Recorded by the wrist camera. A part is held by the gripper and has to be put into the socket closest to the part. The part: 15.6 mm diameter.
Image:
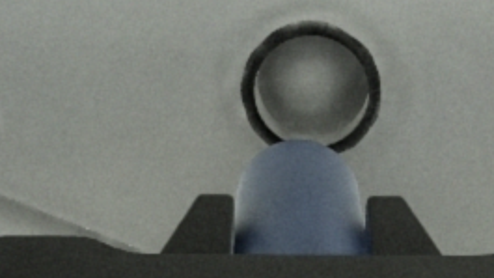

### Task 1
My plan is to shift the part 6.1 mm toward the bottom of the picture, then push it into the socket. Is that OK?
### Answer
Not yet. That move goes the wrong way. Tilt the part's rear end 3.4° left, pivoting on its leading end. Shift the part 6.1 mm toward the top of the picture. Then guide it straight in.

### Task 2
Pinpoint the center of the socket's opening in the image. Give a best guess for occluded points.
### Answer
(311, 92)

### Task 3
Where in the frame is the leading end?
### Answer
(297, 197)

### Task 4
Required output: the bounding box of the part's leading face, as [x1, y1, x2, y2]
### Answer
[237, 138, 358, 254]

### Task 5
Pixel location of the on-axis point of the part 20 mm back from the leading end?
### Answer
(299, 247)

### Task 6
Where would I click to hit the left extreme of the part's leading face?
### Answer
(236, 198)

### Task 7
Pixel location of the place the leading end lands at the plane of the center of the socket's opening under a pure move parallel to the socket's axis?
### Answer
(309, 132)

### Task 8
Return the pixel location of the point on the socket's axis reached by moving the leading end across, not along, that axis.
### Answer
(300, 151)
